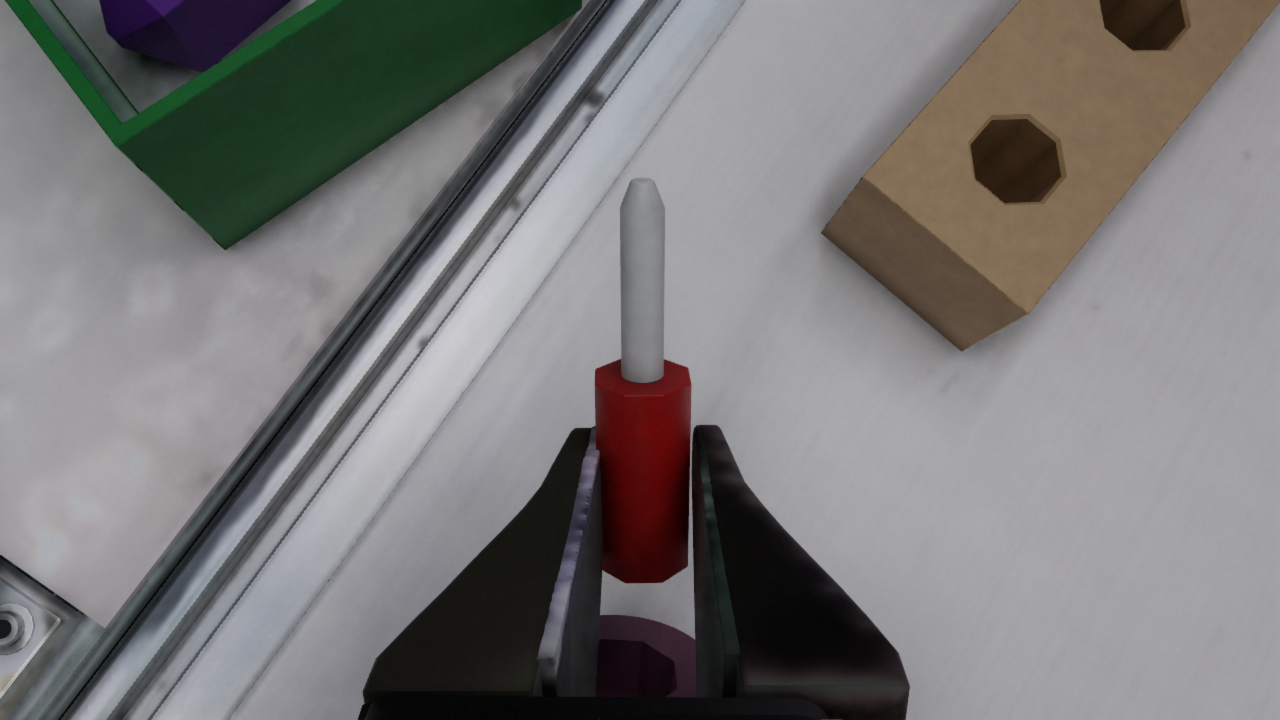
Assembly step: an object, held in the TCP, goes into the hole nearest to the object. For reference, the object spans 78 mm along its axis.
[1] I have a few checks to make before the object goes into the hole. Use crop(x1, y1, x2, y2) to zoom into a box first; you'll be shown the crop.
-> crop(320, 130, 890, 700)
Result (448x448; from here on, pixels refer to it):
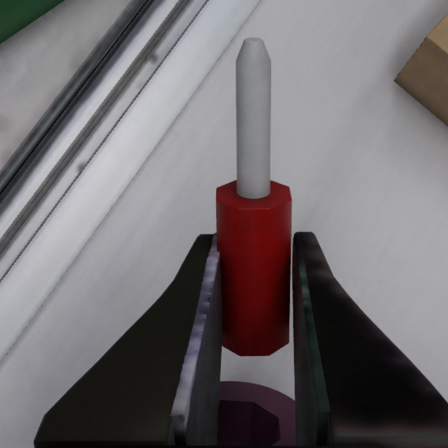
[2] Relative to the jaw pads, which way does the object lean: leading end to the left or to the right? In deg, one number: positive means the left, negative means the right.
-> +1
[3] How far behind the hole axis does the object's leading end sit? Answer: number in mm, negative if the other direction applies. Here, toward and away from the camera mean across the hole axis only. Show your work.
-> Leading end at (253, 336), hole at (237, 425)
Gap along the axis ≈ 28.0 mm
Pushed straight in, it lands at (244, 426)
Its miss has a component of 0.2 px toward the viewer
Scale that way ≈ 2.28 px/mm
Offset = 0.2 / 2.28 = 0.1 mm
Final answer: -0.1
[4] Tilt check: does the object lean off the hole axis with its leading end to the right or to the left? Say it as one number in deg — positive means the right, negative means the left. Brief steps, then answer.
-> Leading end at (253, 336)
50 mm back along its center line: (253, 157)
If it were straight, that would be at (272, 153)
The difference has a component of 18.1 px to the left
At about 4.2 px/mm, that's 18.1 / 4.2 = 4.3 mm
Its rear end leans asin(4.3 / 50) = 5° that way, so its leading end points to the right
Final answer: +5
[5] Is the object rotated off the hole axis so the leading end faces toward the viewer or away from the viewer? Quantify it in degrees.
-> 4° away
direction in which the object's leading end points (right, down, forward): [0.00, 0.92, 0.38]
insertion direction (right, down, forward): [-0.09, 0.94, 0.32]
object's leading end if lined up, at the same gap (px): (246, 335)
